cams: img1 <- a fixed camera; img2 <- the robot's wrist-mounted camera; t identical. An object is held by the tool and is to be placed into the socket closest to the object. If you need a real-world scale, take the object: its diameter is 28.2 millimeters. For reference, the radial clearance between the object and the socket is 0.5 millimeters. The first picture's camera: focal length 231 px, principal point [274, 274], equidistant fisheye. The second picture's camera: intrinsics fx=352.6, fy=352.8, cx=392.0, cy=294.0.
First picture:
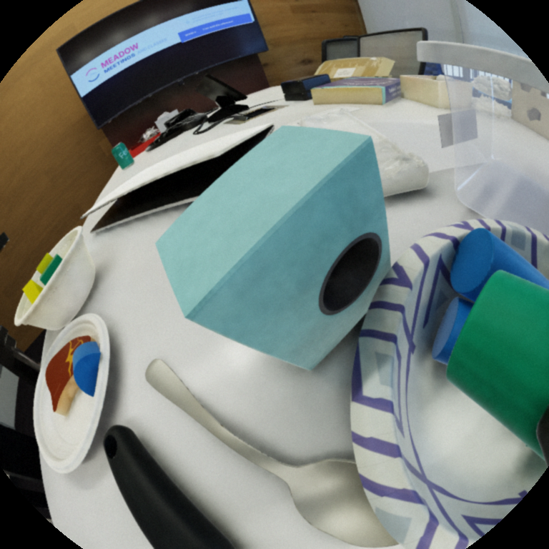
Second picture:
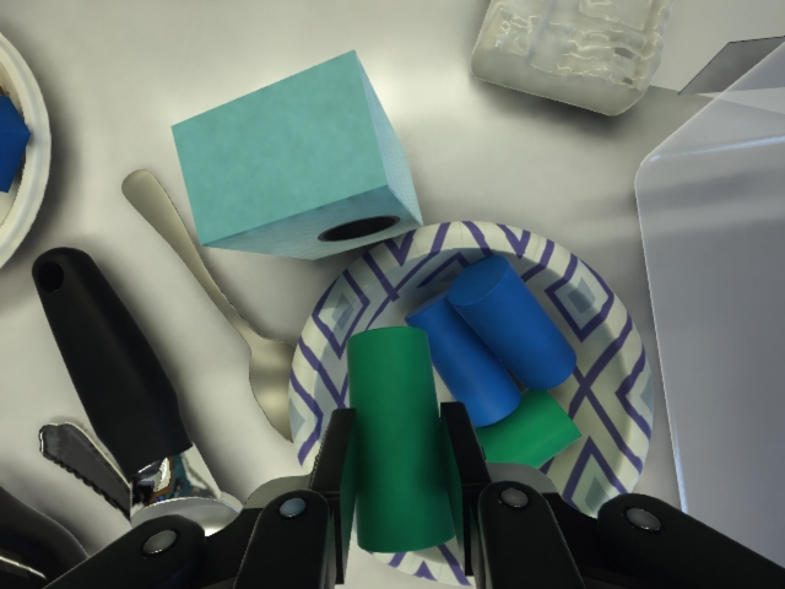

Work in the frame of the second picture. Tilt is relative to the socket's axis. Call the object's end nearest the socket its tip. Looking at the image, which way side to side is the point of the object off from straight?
Right
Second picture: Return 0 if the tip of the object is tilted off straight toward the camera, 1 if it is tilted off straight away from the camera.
1
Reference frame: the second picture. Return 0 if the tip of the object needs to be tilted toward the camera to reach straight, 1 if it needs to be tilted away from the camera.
0
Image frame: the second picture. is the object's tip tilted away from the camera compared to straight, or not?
yes
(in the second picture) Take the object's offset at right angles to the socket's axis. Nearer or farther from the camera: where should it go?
farther
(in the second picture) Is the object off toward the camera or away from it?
toward
